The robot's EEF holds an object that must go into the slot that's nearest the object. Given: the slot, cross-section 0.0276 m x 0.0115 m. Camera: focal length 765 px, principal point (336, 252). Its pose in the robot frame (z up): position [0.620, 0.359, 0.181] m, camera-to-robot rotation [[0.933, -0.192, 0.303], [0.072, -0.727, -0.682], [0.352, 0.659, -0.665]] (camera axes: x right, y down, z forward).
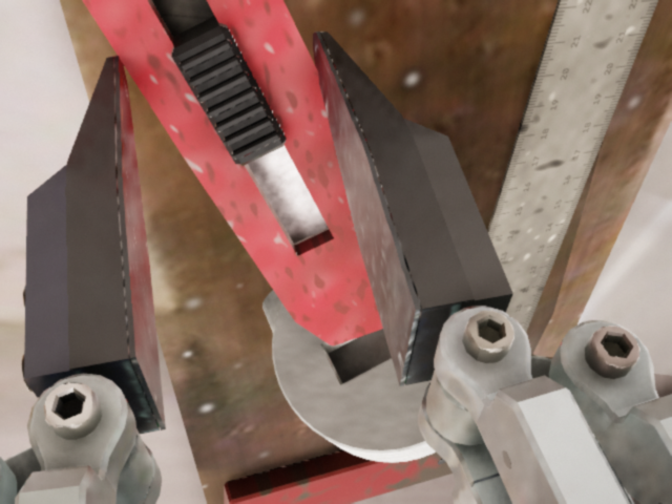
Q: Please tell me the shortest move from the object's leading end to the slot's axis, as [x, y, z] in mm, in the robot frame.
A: [-0.4, 0.0, -0.3]
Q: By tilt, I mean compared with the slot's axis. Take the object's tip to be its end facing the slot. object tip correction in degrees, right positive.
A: -14
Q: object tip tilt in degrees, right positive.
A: 14
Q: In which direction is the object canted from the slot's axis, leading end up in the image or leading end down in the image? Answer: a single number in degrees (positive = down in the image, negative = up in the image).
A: +27
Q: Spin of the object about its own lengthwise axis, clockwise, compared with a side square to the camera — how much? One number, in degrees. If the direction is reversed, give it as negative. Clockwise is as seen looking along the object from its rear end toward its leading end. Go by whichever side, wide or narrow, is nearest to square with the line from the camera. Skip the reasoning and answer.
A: +5
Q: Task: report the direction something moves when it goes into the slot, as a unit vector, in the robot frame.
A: [0.37, -0.87, -0.33]
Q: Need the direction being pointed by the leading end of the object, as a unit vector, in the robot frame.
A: [0.40, -0.89, 0.20]
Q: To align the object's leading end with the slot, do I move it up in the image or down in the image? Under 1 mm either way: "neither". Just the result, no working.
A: neither
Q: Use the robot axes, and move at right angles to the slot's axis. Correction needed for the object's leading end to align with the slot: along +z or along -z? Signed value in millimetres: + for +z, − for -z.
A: -0.3
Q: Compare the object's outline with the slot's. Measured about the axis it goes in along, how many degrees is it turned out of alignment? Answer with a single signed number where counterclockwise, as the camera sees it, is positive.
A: -5 degrees
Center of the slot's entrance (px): (379, 338)
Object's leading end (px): (371, 318)
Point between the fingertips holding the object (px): (219, 55)
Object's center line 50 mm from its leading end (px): (276, 141)
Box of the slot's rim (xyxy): [320, 292, 440, 385]
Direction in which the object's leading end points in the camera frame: [0.38, 0.70, 0.60]
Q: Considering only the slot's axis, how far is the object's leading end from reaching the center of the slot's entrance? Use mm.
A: Can't tell exactly when looking along the axis: roughly 14 to 34 mm. A side view would settle it.
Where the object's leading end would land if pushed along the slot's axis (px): (381, 339)
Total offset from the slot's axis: 0.5 mm
